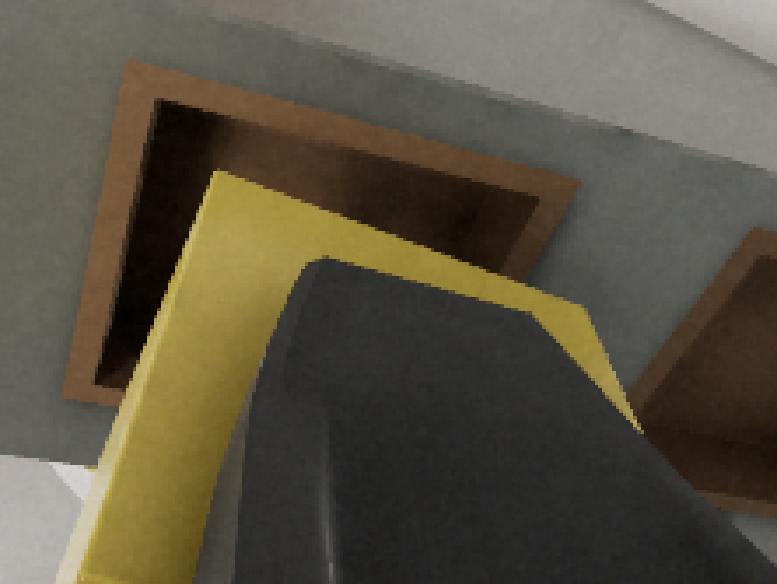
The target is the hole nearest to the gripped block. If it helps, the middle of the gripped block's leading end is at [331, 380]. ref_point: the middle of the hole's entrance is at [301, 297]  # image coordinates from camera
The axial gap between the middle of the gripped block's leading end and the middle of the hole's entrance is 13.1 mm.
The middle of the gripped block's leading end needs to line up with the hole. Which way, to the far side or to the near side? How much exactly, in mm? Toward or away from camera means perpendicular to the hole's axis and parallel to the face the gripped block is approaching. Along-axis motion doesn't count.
0.5 mm to the near side

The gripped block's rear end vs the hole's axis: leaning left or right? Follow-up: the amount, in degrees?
3.2° left

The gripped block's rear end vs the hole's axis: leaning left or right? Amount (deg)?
3.2° left

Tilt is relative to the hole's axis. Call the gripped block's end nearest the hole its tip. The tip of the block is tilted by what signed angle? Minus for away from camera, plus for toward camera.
-4.7°

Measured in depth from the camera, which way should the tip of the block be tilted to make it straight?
Toward the camera

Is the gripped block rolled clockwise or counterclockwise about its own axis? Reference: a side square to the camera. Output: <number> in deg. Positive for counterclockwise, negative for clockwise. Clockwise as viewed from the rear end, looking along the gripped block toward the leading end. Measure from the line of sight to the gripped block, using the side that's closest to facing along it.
-22.0

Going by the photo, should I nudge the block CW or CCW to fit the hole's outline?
Nudge it 5.3° CCW.
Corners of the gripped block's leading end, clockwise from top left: [216, 167], [585, 306], [415, 538], [104, 447]
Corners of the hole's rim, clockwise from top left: [155, 97], [541, 197], [405, 439], [92, 384]
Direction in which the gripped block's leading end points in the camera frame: [0.00, -0.46, 0.89]
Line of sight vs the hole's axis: 42.0°
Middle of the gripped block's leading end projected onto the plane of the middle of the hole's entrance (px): [327, 299]
